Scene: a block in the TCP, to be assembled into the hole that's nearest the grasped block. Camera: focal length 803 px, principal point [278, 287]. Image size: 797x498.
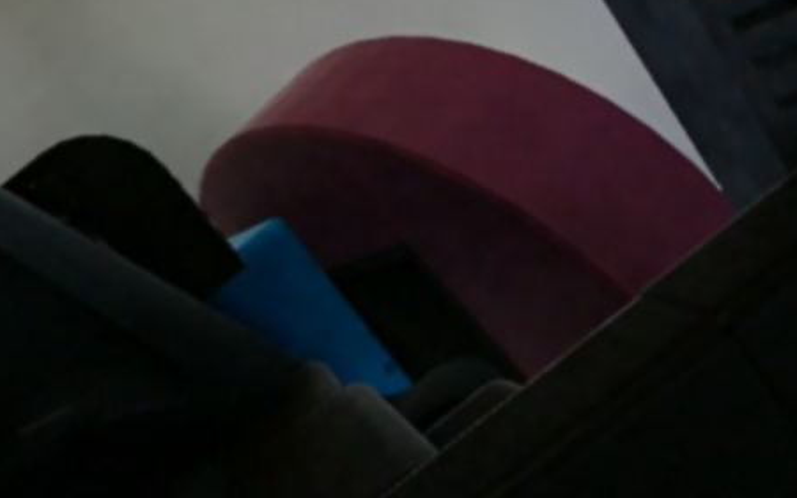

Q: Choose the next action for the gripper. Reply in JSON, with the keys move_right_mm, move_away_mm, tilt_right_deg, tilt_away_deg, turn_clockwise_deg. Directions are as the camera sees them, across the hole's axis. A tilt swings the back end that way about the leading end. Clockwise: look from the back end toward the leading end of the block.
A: {"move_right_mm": 21.8, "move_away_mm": 7.9, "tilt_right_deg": 7, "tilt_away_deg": -7, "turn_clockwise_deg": 0}
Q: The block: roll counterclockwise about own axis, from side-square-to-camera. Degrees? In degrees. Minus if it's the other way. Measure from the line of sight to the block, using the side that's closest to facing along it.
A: -13
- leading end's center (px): [319, 326]
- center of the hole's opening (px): [419, 370]
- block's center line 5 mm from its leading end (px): [302, 342]
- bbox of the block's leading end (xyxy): [214, 212, 453, 431]
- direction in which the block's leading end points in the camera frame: [0.72, -0.64, 0.27]
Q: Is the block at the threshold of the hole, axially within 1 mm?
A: no
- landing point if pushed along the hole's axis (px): [348, 292]
